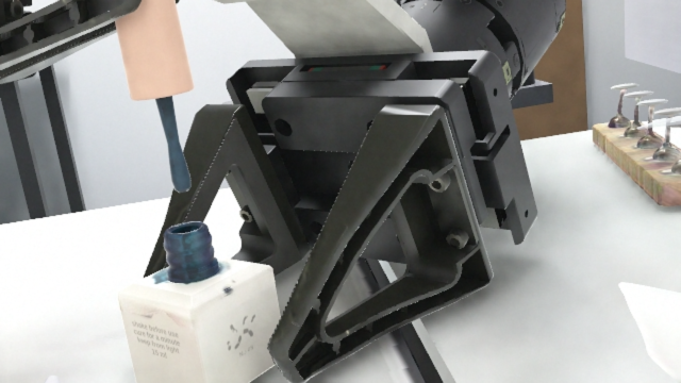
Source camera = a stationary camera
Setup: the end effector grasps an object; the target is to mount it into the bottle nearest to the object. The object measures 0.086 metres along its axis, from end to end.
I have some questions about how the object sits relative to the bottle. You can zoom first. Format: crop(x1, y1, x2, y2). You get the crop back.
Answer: crop(80, 90, 280, 290)
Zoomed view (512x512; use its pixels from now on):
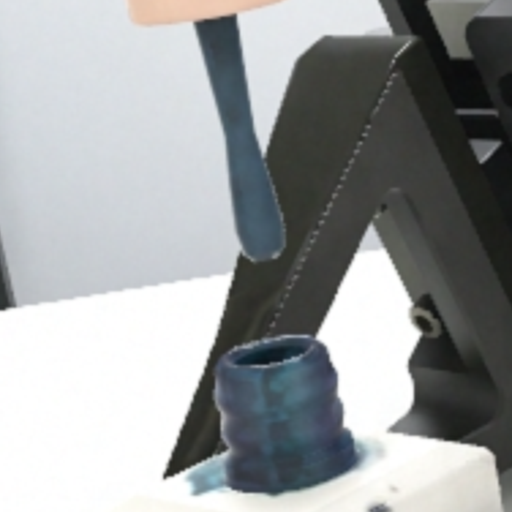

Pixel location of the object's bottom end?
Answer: (266, 258)

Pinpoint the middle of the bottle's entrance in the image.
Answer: (269, 352)

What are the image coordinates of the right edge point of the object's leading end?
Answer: (288, 254)

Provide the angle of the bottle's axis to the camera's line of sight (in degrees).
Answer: 73.9°

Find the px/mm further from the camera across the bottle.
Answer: 2.8

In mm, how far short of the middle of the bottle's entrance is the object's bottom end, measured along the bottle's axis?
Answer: 9.8 mm

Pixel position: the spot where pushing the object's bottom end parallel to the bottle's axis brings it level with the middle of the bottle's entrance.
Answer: (284, 352)
